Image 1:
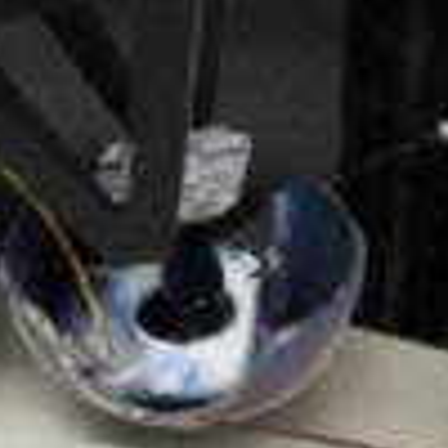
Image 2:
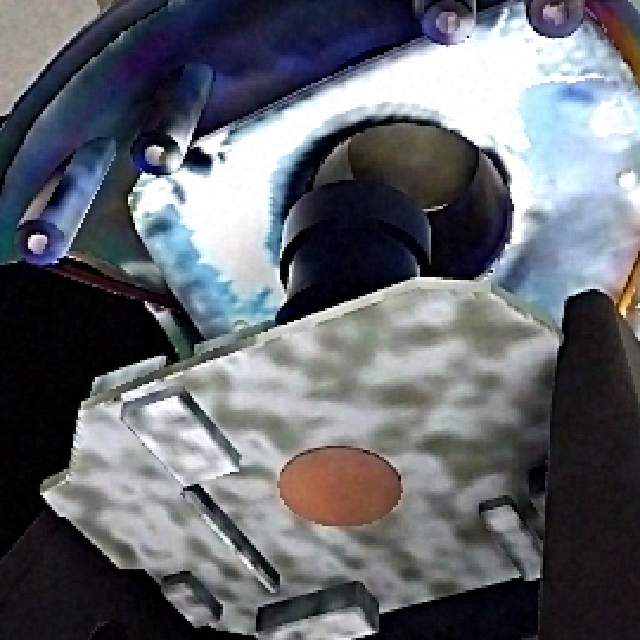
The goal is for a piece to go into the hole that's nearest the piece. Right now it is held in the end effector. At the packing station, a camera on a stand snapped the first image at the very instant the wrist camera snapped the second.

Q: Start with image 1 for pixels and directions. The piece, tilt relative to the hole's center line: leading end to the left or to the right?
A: right

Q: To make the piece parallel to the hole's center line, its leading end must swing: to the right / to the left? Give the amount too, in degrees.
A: left, 8.7°

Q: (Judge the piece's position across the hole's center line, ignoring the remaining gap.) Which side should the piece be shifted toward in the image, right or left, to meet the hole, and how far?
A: Left, 4.1 mm

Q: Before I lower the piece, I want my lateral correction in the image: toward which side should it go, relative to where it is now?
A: The left.

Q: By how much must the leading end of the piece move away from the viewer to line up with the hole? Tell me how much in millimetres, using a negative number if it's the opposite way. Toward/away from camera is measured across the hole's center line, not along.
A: -3.5

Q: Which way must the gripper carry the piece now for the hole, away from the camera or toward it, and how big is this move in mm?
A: Toward the camera, 3.5 mm.

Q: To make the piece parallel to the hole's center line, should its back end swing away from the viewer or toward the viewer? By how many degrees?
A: toward, 4.9°

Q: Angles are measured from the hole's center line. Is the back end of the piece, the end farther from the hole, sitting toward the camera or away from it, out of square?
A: Away from it
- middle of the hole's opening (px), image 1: (180, 312)
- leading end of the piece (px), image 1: (195, 287)
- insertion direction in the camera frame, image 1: [0.16, 0.86, 0.49]
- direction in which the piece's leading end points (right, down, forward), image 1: [0.29, 0.87, 0.39]
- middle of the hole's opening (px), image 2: (408, 217)
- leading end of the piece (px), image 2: (358, 232)
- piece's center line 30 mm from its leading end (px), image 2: (342, 456)
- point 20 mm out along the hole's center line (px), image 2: (399, 323)
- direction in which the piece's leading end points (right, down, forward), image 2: [0.02, -0.57, 0.82]
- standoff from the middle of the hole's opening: 5.2 mm
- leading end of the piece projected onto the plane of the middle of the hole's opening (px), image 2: (361, 207)
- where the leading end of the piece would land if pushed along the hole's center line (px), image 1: (196, 303)
